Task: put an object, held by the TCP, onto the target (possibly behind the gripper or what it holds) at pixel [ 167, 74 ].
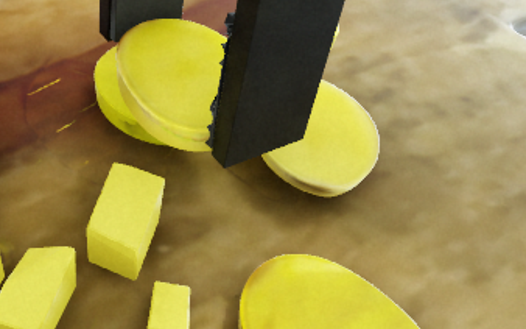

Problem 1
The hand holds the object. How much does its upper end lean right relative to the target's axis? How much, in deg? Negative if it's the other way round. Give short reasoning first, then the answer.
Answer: Lower end at (183,93)
10 mm back along its center line: (186,69)
If it were straight, that would be at (187,69)
The difference has a component of 0.3 px left
At about 3.2 px/mm, that's 0.3 / 3.2 = 0.1 mm
Its upper end leans asin(0.1 / 10) = 1° that way, so its lower end points right
So: -1
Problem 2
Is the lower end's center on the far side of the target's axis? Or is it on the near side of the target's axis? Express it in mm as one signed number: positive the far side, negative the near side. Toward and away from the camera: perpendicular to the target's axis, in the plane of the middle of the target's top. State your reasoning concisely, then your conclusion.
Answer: Lower end at (183,93), target at (167,74)
Gap along the axis ≈ 20.0 mm
Pushed straight on, it lands at (177,138)
Its miss has a component of 62.1 px to the near side
Scale that way ≈ 1.83 px/mm
Offset = 62.1 / 1.83 = 33.9 mm
So: -33.9
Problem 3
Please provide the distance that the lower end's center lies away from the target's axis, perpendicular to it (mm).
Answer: 34.5 mm
